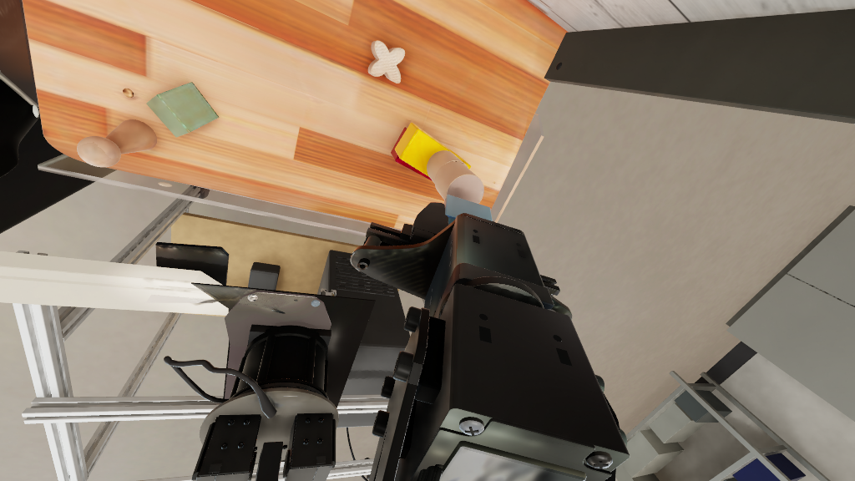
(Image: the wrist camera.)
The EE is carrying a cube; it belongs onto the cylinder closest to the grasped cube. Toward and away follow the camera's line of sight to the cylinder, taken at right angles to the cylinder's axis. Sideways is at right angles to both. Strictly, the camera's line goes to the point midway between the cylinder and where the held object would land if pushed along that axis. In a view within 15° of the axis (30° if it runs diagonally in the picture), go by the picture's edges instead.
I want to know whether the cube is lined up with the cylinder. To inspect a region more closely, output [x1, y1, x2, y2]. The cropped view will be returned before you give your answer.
[390, 160, 530, 300]
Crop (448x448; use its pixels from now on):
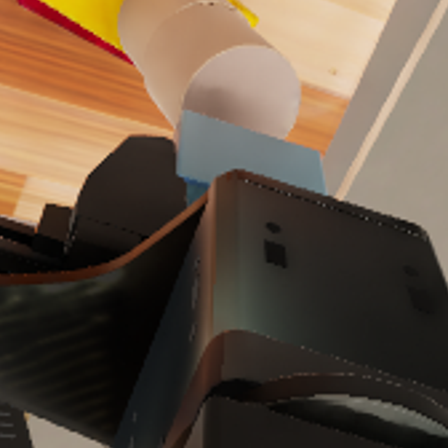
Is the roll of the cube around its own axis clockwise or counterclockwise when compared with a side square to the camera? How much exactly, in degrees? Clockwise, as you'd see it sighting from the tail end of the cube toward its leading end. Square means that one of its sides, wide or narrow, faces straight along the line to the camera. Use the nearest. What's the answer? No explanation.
Clockwise, 19°
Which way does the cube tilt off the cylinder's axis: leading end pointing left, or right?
Right
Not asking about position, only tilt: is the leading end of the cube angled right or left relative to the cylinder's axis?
Right
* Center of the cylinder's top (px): [241, 108]
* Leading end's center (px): [226, 192]
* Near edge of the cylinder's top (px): [204, 62]
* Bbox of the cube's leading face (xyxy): [138, 106, 321, 270]
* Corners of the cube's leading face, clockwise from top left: [182, 106], [321, 150], [266, 270], [138, 231]
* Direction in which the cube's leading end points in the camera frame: [0.10, -0.53, 0.84]
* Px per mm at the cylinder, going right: 4.6
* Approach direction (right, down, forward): [-0.25, -0.51, 0.82]
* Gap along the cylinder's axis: 22.1 mm
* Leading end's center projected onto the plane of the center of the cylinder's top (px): [192, 147]
